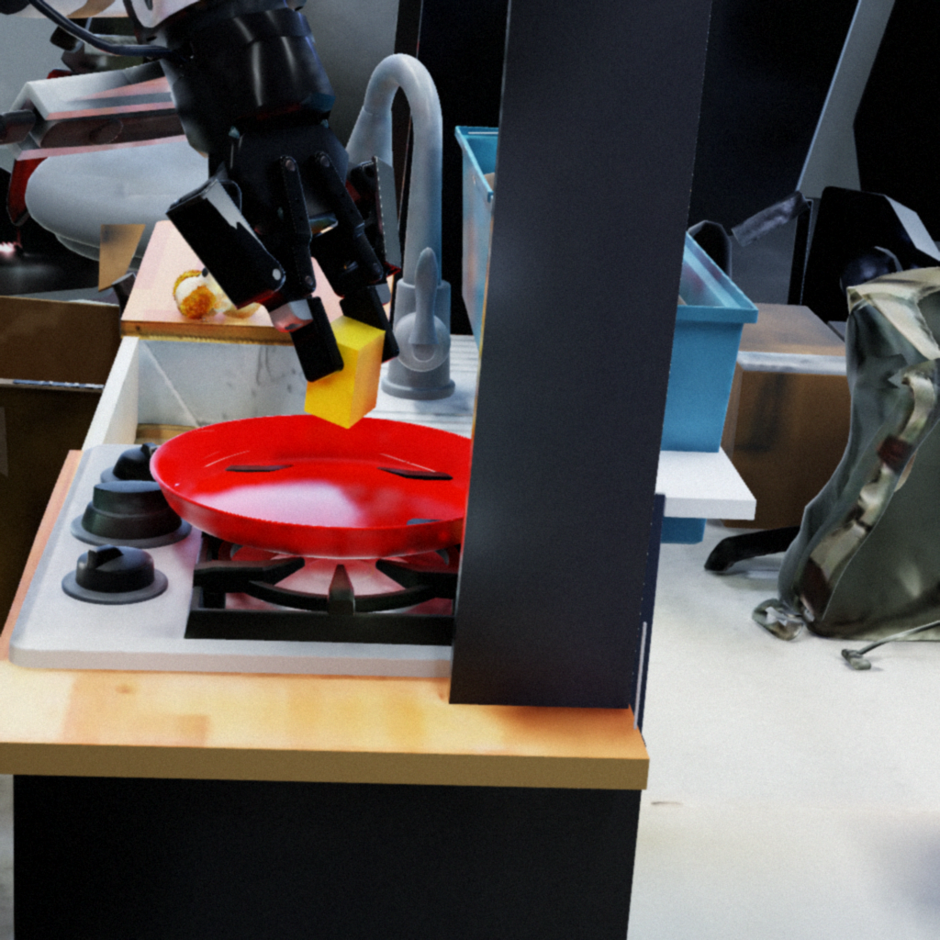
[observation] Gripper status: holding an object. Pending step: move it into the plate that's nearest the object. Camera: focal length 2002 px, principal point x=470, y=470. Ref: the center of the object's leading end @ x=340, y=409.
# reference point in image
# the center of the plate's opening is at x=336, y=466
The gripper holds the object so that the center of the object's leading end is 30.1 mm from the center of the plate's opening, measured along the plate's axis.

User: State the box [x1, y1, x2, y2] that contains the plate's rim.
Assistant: [155, 415, 515, 526]
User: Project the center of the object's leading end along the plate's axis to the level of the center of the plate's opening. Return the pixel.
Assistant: x=337, y=467
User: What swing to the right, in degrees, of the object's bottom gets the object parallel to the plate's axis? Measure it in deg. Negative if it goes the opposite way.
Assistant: 4
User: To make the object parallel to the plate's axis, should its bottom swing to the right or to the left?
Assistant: Right
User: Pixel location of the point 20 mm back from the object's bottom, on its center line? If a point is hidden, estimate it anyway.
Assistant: x=345, y=371
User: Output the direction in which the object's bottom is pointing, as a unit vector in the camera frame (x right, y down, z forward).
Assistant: [-0.14, 0.93, 0.35]
